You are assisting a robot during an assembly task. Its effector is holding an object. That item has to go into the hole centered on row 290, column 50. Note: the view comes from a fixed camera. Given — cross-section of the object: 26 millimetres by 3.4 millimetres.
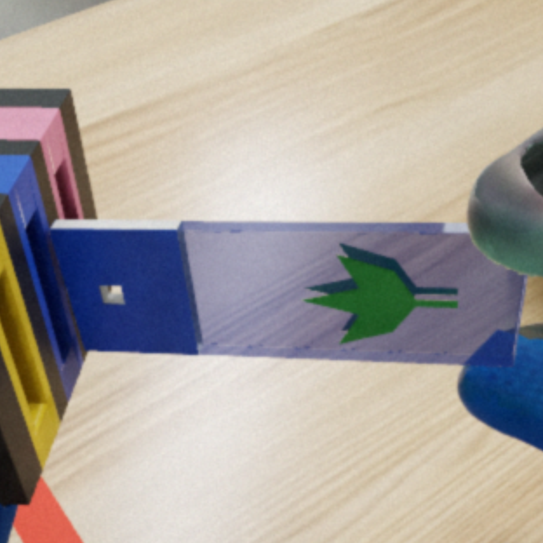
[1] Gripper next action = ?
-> Swing the object's rear end 4° farther from the camera, pivoting on its leading end. Shift the object 6 mm closer to the camera. Then slide it straight in.
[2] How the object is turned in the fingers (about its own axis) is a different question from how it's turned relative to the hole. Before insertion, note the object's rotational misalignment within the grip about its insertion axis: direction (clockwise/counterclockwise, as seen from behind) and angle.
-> Clockwise, 7°
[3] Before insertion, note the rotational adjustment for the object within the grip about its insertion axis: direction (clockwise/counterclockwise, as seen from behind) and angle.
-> Counterclockwise, 7°
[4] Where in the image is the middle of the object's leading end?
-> (70, 288)
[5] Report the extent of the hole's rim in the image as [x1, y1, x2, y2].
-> [27, 219, 70, 355]
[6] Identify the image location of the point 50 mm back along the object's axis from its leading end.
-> (356, 295)
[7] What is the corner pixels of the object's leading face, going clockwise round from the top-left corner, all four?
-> (54, 218), (89, 340), (84, 351), (47, 229)
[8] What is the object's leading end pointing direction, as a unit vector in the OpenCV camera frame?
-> [-0.98, -0.05, 0.21]
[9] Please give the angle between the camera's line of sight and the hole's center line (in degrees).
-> 69°
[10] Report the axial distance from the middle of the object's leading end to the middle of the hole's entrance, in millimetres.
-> 1 mm
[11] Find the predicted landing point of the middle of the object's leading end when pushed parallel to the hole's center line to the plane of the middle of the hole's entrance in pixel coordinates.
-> (62, 288)
